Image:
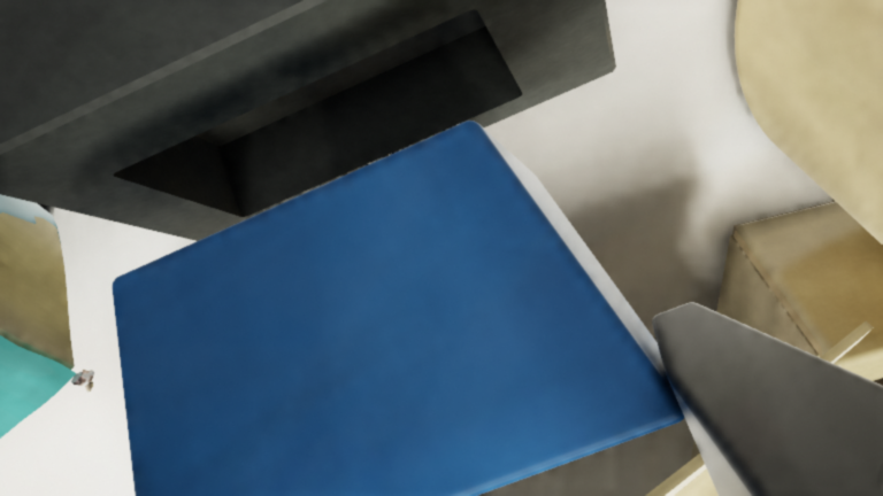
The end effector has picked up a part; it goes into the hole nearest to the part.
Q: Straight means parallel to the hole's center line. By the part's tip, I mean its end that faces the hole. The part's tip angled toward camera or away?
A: toward
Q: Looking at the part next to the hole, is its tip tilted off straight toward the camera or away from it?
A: Its tip is tilted off toward the camera.
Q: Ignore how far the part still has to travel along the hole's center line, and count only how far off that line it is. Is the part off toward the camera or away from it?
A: toward
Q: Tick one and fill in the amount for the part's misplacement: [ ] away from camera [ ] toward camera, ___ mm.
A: Toward camera, 14.6 mm
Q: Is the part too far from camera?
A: No
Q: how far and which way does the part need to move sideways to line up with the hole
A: 2.6 mm right
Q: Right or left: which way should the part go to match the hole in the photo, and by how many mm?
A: Right, 2.6 mm
